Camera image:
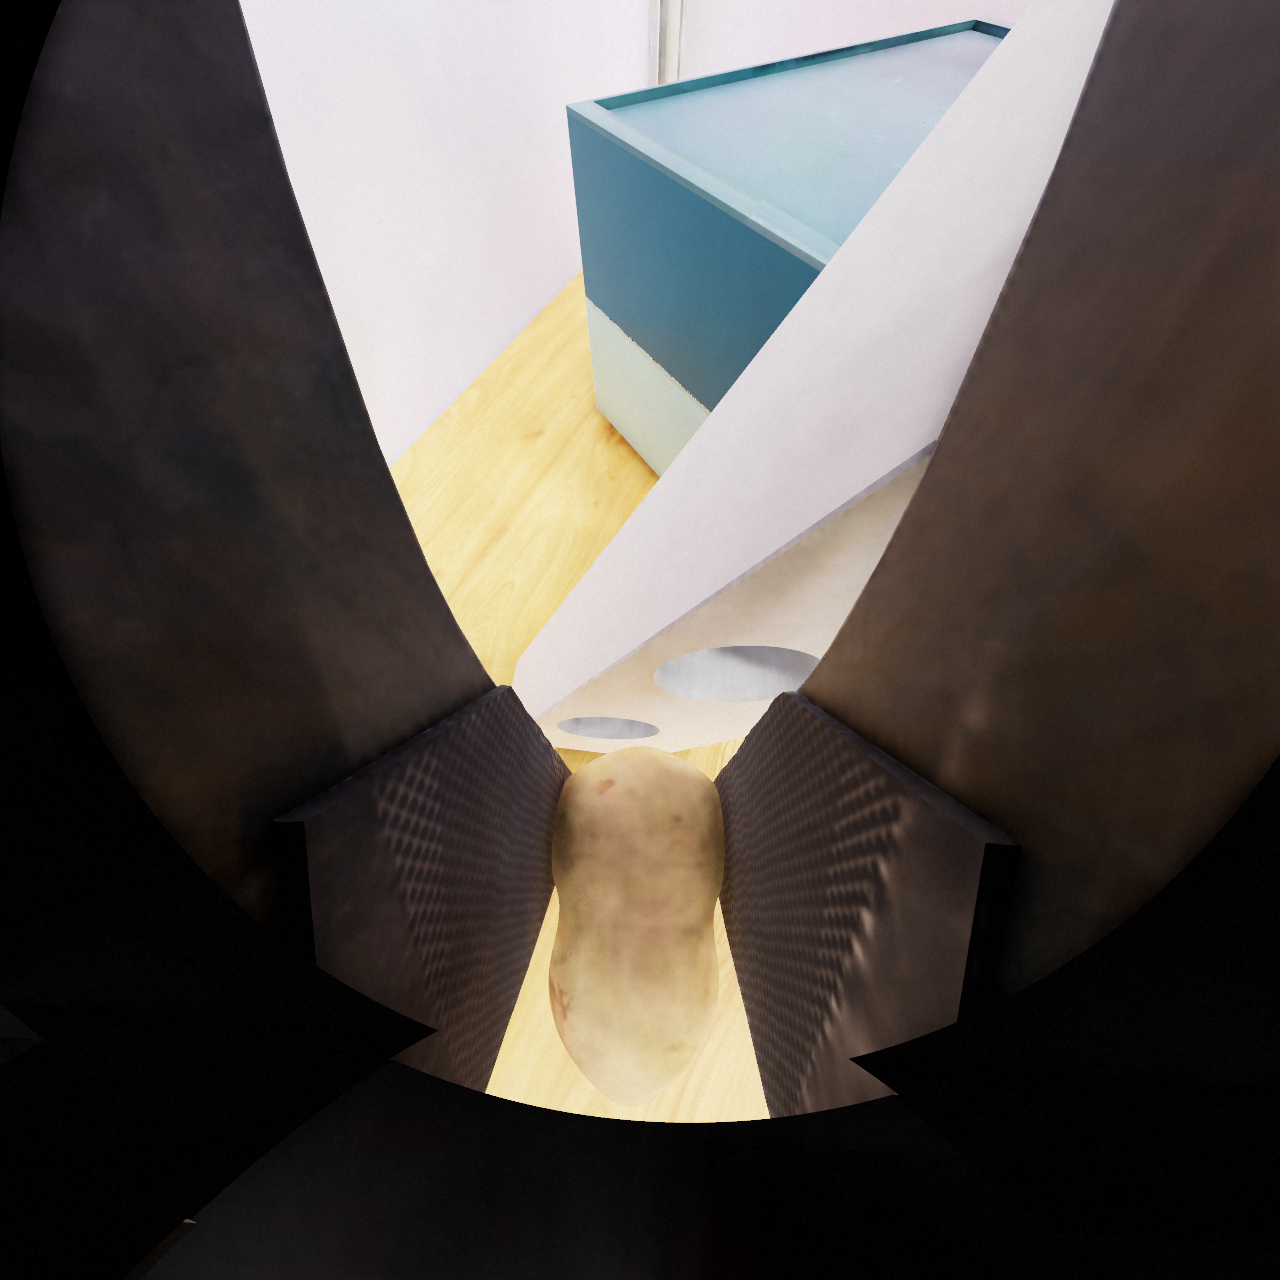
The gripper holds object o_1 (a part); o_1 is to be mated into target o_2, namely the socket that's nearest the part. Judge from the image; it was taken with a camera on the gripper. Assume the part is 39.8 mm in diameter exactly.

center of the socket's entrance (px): (736, 679)
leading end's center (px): (643, 747)
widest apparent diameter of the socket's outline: 174 px
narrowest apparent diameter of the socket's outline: 56 px
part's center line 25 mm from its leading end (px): (638, 869)
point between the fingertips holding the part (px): (642, 770)
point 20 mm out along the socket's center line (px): (742, 763)
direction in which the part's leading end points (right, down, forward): [0.04, -0.91, 0.42]
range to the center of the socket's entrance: 10.1 cm
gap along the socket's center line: 16.9 mm
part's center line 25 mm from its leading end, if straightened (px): (638, 869)
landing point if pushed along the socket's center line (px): (645, 678)

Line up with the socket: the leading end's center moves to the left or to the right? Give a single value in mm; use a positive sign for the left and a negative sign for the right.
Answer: -22.6
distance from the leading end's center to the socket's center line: 22.6 mm
